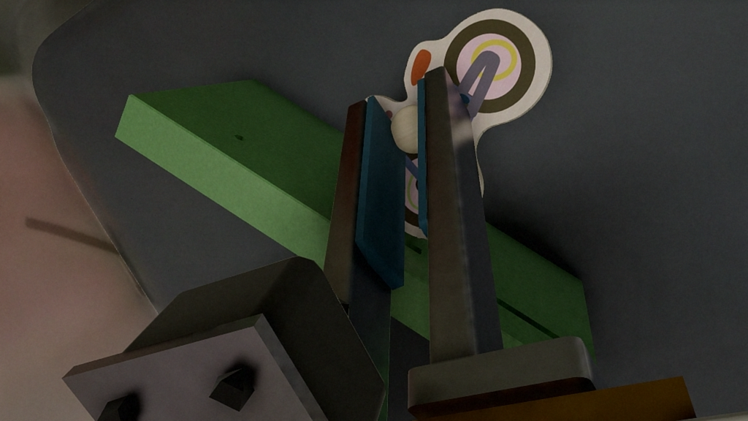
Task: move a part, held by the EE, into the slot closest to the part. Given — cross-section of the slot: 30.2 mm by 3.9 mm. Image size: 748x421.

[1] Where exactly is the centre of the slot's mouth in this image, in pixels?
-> [380, 226]

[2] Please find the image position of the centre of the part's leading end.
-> [404, 230]

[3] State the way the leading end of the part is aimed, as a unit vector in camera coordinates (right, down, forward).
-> [-0.48, 0.82, 0.32]

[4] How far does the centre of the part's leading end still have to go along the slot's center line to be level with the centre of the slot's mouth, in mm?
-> 2.5 mm

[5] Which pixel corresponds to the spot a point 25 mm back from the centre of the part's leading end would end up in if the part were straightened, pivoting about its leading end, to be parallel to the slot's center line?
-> [445, 163]

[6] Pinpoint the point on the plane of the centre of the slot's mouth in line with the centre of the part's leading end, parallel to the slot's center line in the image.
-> [400, 236]

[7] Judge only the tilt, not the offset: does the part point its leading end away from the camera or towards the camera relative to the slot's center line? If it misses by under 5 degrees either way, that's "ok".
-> ok

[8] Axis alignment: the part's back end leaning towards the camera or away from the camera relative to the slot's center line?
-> Away

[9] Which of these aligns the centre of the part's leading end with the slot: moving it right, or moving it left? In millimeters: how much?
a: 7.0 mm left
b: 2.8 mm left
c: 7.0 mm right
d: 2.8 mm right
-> a

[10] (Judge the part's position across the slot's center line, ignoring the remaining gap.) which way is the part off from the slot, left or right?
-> right

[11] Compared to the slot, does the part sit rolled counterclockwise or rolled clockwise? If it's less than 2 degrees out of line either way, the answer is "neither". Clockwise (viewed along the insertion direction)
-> Clockwise

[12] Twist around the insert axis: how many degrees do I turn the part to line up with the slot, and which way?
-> 8°, counterclockwise
